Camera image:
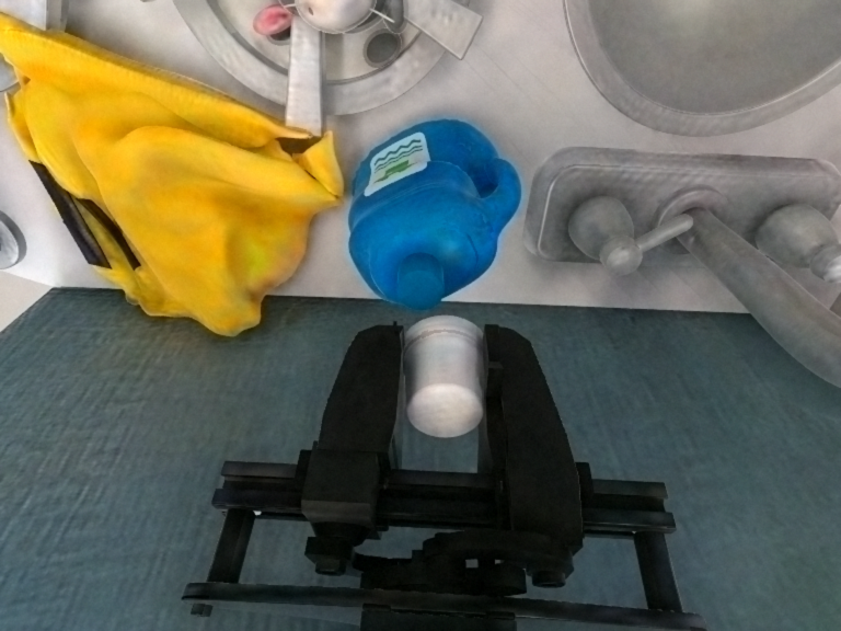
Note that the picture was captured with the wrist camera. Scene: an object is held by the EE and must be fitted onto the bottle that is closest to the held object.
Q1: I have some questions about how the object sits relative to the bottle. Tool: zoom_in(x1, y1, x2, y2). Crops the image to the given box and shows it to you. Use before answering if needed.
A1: zoom_in(310, 250, 550, 490)
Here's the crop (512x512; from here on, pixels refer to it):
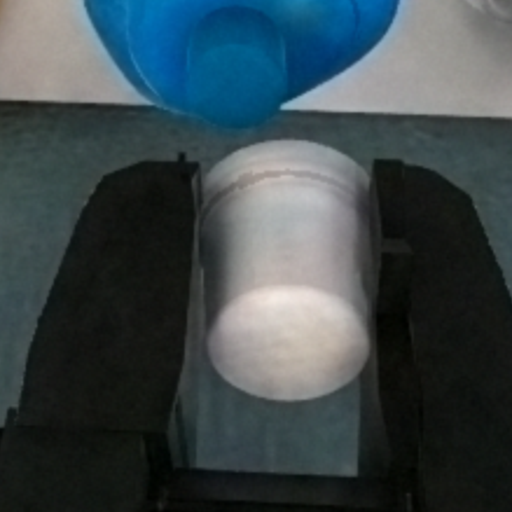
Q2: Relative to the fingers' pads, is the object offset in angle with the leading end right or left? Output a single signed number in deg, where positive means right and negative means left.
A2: -1
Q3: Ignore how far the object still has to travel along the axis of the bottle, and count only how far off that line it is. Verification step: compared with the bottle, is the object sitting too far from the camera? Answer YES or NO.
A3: YES
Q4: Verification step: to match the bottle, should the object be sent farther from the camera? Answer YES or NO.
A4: NO
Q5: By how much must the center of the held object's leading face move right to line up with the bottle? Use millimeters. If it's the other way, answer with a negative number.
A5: -7
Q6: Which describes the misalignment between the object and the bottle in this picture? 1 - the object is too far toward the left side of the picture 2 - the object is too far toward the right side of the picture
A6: 2
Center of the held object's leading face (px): (286, 213)
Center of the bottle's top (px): (236, 89)
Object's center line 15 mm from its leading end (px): (287, 293)
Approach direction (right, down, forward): [0.00, -0.58, 0.82]
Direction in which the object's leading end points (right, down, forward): [0.03, -0.58, 0.81]
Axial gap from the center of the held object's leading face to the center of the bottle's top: 25 mm
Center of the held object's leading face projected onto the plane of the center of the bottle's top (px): (280, 110)
